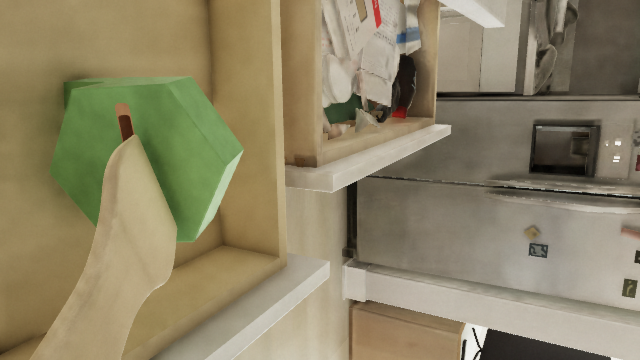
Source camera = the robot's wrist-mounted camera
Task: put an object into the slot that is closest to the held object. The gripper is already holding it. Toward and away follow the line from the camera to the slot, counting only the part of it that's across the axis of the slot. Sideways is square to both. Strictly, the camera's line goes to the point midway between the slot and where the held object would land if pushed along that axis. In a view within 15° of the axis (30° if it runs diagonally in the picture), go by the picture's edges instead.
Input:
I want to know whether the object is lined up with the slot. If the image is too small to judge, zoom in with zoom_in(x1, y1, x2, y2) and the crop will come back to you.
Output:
zoom_in(10, 20, 350, 360)
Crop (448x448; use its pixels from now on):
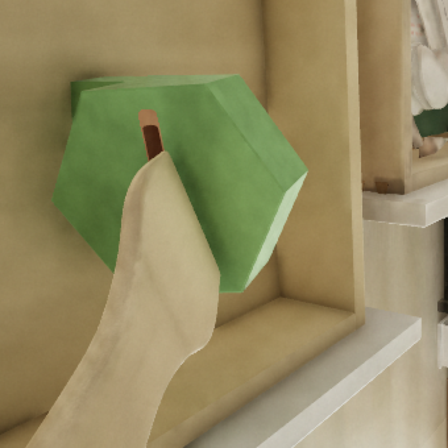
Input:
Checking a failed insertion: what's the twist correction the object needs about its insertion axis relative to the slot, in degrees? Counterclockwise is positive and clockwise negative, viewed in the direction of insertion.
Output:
-12.1°
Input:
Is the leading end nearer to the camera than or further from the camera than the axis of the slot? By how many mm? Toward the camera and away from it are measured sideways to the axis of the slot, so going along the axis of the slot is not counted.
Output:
8 mm nearer
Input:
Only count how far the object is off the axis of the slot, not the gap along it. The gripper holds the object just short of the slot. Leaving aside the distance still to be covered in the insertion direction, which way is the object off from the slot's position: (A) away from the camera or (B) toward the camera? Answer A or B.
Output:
B
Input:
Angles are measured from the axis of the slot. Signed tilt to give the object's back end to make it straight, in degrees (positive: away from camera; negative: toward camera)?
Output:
+18.4°
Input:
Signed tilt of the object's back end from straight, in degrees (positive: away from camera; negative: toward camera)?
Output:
-18.4°
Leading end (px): (192, 214)
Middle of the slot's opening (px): (164, 196)
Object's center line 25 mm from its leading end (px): (185, 230)
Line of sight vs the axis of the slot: 33.3°
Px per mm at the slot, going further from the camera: 2.0
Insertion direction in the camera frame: [0.10, -0.32, 0.94]
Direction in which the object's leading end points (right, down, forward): [-0.23, -0.25, 0.94]
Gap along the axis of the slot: 4 mm
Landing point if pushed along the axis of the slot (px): (196, 210)
